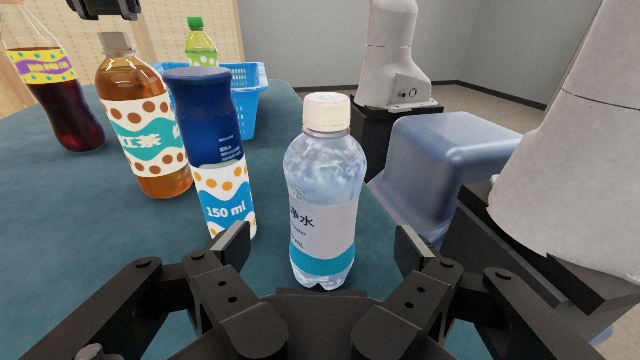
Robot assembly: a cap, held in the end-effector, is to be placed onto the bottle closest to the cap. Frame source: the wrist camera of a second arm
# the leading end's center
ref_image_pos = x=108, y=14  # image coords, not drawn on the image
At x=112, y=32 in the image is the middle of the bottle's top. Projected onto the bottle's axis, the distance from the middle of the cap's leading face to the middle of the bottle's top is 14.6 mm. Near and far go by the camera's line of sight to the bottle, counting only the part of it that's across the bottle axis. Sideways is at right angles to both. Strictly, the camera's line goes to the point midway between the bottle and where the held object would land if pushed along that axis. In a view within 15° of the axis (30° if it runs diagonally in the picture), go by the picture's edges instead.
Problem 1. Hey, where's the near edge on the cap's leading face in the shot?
x=109, y=15
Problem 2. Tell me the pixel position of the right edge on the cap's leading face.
x=126, y=14
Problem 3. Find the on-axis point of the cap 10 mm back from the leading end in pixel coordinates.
x=103, y=2
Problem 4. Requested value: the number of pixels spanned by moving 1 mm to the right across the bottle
1.2
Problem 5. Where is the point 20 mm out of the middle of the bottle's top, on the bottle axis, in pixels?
x=102, y=8
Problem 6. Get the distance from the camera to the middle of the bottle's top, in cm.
36.0 cm
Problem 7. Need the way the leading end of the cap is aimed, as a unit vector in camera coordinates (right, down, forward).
[-0.01, 0.82, 0.57]
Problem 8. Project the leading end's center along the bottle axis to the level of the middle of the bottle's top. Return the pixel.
x=115, y=32
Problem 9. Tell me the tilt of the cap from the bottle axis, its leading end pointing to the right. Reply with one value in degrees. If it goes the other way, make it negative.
2
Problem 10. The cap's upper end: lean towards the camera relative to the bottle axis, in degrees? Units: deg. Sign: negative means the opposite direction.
1
